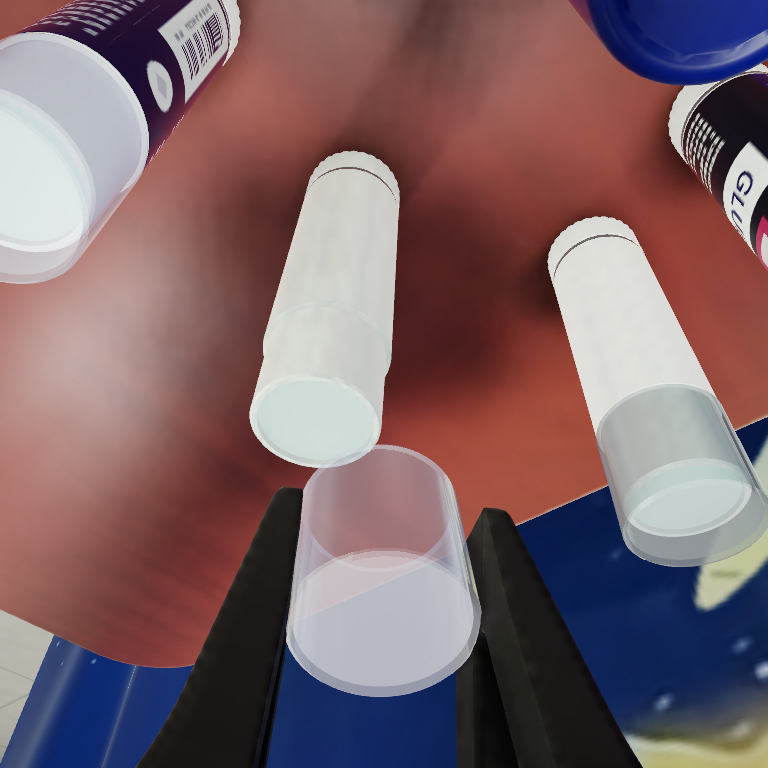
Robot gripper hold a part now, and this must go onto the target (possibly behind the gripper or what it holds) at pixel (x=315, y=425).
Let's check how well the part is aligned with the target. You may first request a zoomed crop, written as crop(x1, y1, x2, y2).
crop(180, 320, 600, 740)
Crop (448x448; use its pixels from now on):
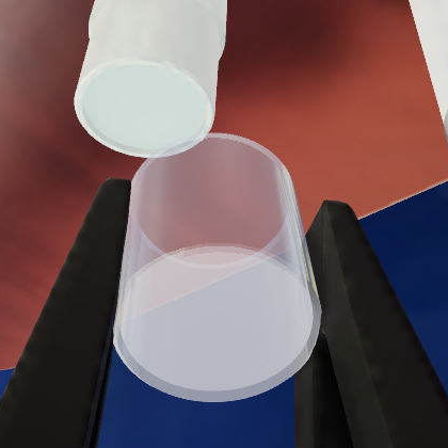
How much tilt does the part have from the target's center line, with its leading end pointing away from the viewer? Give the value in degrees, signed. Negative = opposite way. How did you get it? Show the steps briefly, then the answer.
If it were straight, the part would be seen about 52° from end-on
It's seen about 36° from end-on
Its back end leans 52 - 36 = 16° toward the viewer, so its leading end points away from the viewer
Answer: 16
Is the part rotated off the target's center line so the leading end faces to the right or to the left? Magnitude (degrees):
2 degrees left
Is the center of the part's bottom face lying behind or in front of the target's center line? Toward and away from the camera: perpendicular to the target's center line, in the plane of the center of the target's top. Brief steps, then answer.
Leading end at (212, 204), target at (144, 112)
Gap along the axis ≈ 13.5 mm
Pushed straight on, it lands at (215, 138)
Its miss has a component of 18.4 px away from the viewer
Scale that way ≈ 4.32 px/mm
Offset = 18.4 / 4.32 = 4.3 mm
Answer: behind
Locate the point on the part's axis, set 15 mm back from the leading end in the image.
(214, 273)
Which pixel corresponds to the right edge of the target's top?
(214, 119)
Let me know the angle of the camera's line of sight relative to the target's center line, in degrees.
45
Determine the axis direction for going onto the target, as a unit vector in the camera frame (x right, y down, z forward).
[0.04, -0.66, 0.75]
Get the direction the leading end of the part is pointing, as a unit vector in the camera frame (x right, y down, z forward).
[-0.03, -0.43, 0.90]
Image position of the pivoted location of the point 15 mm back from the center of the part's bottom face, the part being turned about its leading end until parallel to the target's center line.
(206, 294)
